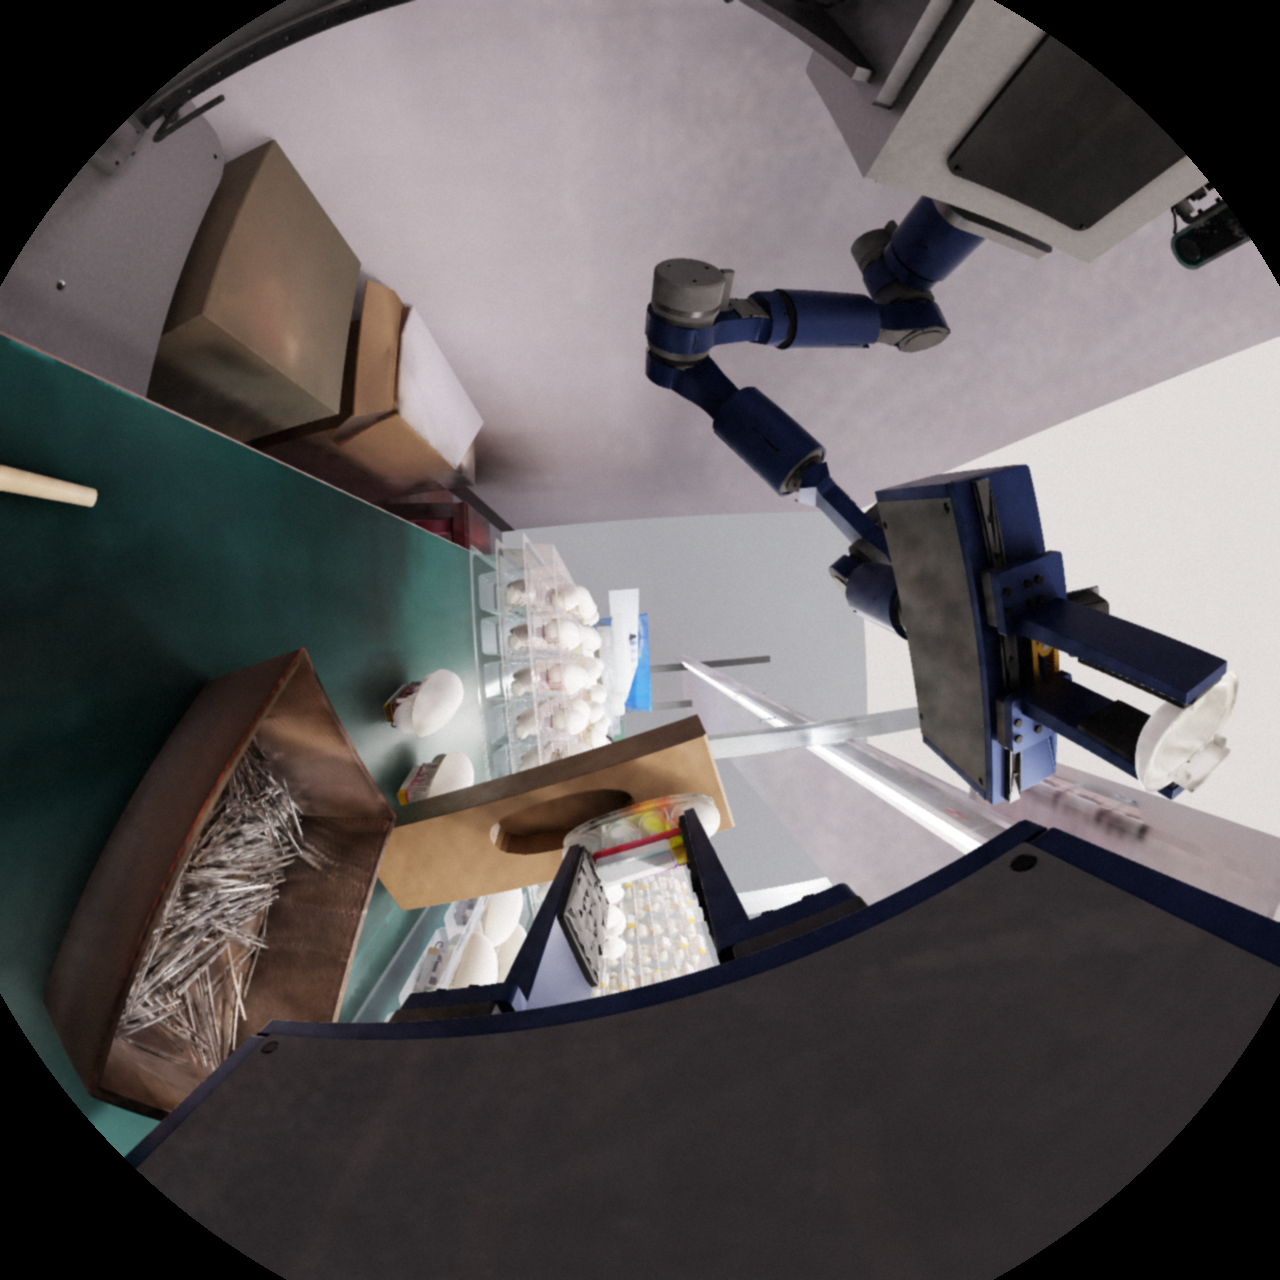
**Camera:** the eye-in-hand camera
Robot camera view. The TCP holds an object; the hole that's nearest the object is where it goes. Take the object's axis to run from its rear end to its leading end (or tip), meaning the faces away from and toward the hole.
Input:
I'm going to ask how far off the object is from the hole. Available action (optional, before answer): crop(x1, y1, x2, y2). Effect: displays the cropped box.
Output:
crop(360, 510, 890, 1040)
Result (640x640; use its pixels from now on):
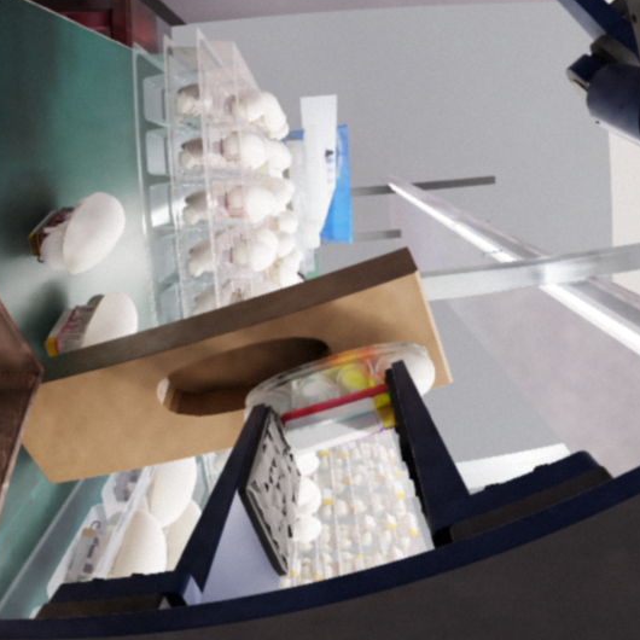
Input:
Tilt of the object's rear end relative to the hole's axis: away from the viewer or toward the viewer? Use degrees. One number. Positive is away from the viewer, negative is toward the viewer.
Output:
1
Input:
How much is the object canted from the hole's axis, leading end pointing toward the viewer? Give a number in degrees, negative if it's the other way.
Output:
1
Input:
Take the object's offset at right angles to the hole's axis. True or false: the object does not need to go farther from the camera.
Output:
False
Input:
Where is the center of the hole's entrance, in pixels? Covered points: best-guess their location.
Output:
(242, 378)
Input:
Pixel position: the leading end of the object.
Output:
(336, 383)
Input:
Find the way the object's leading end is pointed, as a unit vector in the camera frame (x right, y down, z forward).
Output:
[-0.07, -0.26, 0.96]
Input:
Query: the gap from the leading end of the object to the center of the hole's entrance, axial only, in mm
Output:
11.8 mm
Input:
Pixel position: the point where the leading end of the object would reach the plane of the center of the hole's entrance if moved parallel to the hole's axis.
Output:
(334, 363)
